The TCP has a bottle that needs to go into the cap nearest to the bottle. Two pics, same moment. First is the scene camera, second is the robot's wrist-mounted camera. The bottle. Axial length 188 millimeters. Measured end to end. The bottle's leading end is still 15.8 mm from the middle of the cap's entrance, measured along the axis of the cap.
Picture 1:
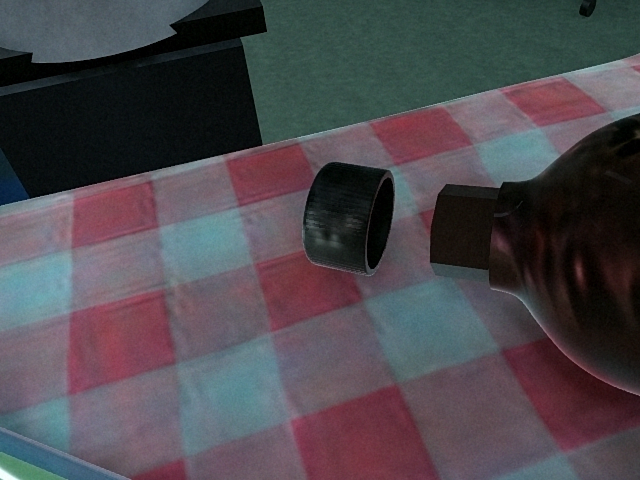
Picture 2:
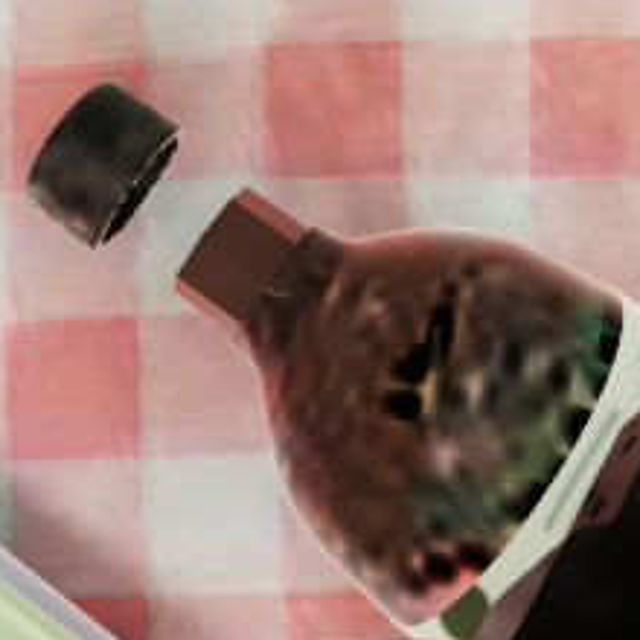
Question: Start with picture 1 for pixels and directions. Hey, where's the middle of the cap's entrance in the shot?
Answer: (380, 223)
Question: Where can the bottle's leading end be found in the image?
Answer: (440, 229)
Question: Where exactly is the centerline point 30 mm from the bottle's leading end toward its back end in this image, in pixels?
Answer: (567, 242)
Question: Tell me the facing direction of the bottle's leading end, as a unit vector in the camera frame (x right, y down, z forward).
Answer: [-0.91, -0.11, 0.40]
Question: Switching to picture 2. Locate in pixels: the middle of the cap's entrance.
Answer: (140, 190)
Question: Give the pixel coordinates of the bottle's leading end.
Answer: (210, 238)
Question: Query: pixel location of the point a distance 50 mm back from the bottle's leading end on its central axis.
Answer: (444, 407)
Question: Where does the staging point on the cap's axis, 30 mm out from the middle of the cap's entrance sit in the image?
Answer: (273, 283)
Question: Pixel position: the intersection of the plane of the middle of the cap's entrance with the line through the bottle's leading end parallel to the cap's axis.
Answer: (140, 189)
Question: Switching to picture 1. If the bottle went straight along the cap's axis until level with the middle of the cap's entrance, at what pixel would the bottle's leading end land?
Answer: (380, 218)
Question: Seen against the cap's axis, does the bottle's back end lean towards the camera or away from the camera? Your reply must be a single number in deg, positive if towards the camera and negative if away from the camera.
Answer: +5
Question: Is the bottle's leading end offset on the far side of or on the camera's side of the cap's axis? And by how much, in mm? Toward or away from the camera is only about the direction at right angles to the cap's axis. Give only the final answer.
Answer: camera's side, 1 mm
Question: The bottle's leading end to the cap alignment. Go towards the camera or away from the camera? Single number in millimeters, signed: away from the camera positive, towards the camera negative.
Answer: +1
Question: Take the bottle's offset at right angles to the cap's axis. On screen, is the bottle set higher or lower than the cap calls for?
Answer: higher
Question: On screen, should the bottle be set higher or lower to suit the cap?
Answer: lower
